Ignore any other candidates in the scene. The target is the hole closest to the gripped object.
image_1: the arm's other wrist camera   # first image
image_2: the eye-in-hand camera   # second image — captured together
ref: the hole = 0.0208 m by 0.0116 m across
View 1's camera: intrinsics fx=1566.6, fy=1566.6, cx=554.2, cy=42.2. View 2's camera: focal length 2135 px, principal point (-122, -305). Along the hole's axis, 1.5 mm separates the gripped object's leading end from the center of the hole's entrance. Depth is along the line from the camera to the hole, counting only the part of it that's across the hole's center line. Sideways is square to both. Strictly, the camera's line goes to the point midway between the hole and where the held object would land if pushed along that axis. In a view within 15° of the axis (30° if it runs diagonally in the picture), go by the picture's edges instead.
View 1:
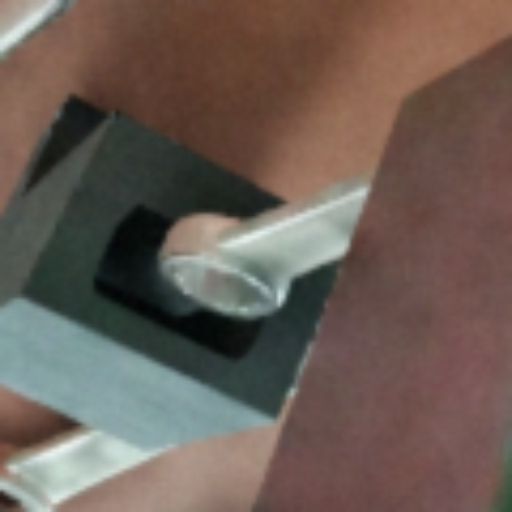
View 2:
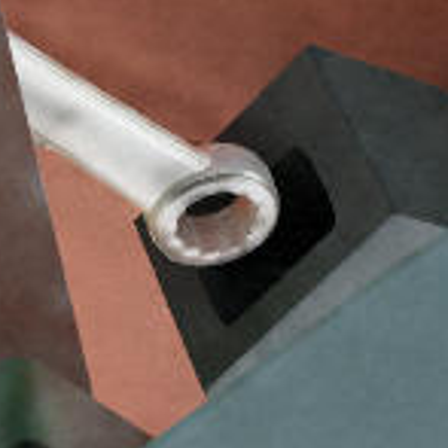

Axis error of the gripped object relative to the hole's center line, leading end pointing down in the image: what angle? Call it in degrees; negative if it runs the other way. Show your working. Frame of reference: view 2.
Leading end at (253, 231)
30 mm back along its center line: (74, 119)
If it were straight, that would be at (55, 178)
The difference has a component of 62.8 px up in the image
At about 9.48 px/mm, that's 62.8 / 9.48 = 6.6 mm
Its rear end leans asin(6.6 / 30) = 13° that way, so its leading end points down in the image
Answer: +13

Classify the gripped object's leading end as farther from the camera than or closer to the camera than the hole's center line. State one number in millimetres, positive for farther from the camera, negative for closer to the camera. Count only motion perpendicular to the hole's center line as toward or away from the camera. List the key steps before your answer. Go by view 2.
View 2: leading end at (253, 231), hole at (262, 236)
View 1: leading end at (193, 280), hole at (187, 283)
Let g be the gap along the axis, d the offset away from view 2's camera, and s the offset downward in view 2
s ≈ -0.2 mm
In view 2 it looks 1.1 mm out along the axis: 0.71 g + 0.71 d = 1.1
In view 1 it looks 0.0 mm across the axis (down is positive): -0.98 d - 0.18 s = 0.0
Solving: g = 1.5 mm, d = 0.0 mm
Answer: 0.0

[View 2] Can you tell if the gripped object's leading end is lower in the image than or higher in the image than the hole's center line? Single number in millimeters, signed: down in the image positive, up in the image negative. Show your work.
Leading end at (253, 231), hole at (262, 236)
Gap along the axis ≈ 1.5 mm
Pushed straight in, it lands at (262, 234)
Its miss has a component of 2.0 px up in the image
Scale that way ≈ 8.92 px/mm
Offset = 2.0 / 8.92 = 0.2 mm
Answer: -0.2

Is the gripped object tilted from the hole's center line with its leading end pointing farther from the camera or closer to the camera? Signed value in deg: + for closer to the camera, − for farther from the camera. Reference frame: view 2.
0
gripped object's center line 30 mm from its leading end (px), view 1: (336, 220)
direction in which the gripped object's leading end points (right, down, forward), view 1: [-0.66, 0.31, 0.68]
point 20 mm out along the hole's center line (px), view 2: (133, 201)
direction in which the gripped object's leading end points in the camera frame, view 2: [0.72, 0.52, 0.46]
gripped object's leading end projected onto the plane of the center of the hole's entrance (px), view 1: (189, 282)
